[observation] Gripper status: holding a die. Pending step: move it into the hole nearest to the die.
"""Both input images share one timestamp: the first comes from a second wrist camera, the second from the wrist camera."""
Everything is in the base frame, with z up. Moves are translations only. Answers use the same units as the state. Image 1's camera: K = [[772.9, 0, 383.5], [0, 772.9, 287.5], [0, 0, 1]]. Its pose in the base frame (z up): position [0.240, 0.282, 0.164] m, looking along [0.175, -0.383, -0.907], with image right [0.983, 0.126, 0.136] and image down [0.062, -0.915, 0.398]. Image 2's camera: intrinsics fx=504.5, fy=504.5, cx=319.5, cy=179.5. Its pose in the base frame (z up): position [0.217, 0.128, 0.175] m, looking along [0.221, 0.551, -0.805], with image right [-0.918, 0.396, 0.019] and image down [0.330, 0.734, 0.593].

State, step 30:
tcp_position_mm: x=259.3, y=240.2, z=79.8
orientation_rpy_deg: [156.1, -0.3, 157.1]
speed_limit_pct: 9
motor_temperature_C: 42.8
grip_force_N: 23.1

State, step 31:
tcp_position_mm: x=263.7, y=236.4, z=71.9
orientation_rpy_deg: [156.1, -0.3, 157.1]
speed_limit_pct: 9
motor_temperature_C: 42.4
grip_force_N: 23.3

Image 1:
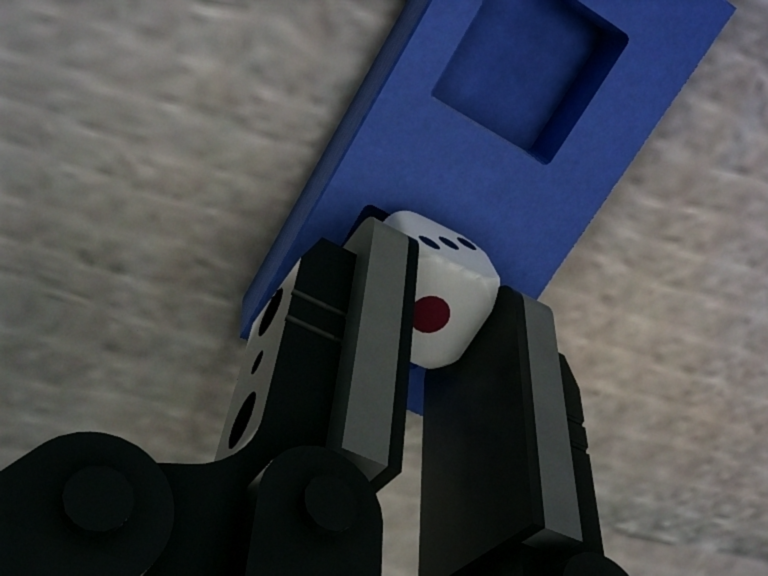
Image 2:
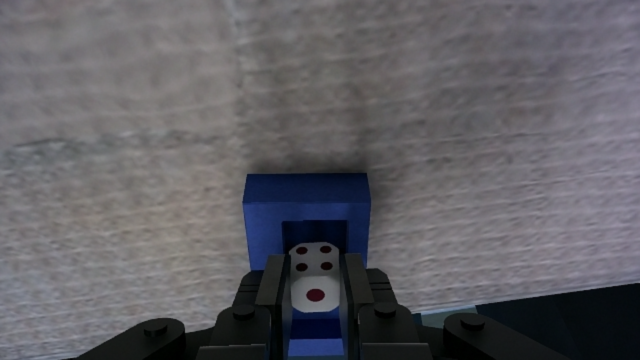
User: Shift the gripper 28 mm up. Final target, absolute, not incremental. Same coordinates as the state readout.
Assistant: x=263.7, y=236.4, z=99.9
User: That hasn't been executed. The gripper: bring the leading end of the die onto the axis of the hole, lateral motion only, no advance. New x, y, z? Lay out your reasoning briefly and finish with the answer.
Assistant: Now at x=263.7, y=236.4, z=71.9
Move by x=-2.5, y=-5.0, z=0.0
x: 263.7 - 2.5 = 261.2
y: 236.4 - 5.0 = 231.4
z: 71.9 + 0.0 = 71.9
So: x=261.2, y=231.4, z=71.9
